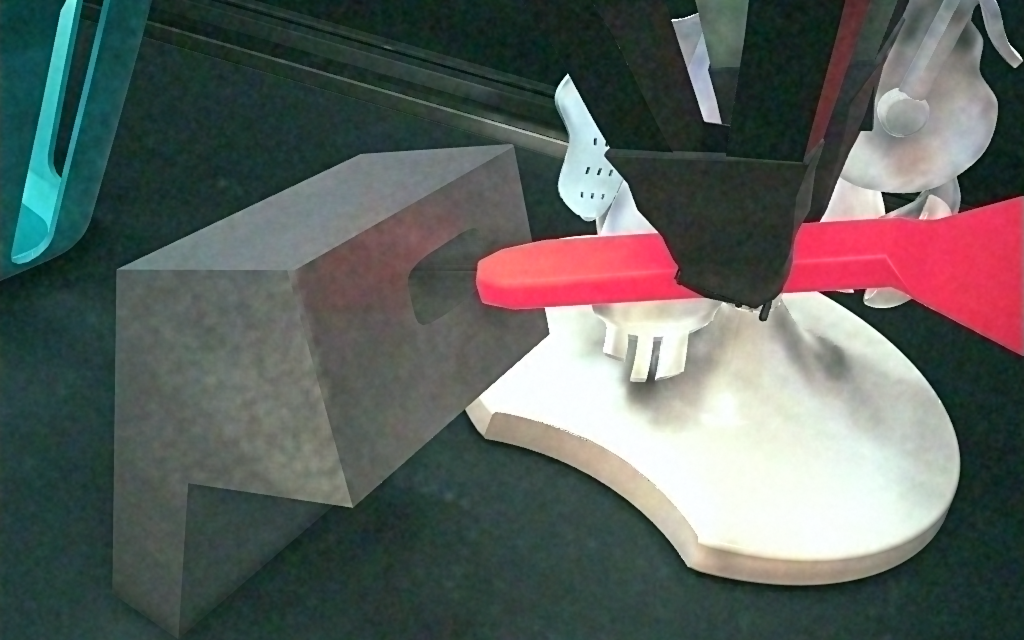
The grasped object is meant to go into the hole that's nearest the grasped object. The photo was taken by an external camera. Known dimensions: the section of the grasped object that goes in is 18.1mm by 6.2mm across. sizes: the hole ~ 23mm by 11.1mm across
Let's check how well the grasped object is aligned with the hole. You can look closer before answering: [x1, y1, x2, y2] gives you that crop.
[390, 40, 800, 450]
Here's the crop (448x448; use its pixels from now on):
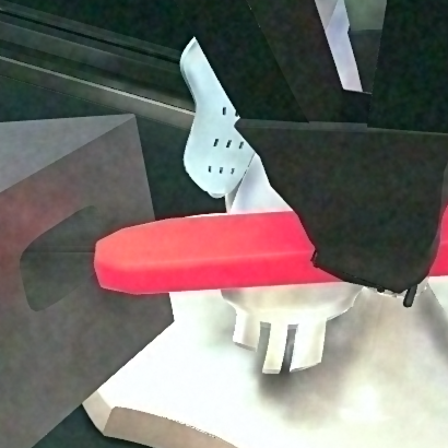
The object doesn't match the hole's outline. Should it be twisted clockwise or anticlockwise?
clockwise
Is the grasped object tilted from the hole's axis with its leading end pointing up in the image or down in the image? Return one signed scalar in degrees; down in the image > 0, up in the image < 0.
1
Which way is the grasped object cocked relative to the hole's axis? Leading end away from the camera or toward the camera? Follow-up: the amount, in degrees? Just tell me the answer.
0°
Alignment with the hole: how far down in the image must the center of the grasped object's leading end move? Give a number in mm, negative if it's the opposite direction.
0
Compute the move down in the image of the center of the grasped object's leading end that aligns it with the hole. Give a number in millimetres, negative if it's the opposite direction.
0
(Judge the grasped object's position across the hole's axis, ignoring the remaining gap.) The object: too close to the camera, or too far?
Too far
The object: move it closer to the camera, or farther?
Closer
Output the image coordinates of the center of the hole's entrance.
(65, 257)
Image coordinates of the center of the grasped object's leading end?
(104, 256)
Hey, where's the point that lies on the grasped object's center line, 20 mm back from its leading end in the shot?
(216, 253)
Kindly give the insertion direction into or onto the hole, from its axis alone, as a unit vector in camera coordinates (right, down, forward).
[-0.85, -0.03, 0.52]
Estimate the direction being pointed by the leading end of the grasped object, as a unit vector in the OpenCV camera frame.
[-0.85, 0.00, 0.53]
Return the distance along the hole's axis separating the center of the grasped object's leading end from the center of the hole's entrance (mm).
2 mm
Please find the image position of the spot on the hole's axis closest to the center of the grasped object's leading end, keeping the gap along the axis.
(77, 257)
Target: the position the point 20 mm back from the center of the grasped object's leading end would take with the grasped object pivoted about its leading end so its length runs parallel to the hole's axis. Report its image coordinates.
(217, 257)
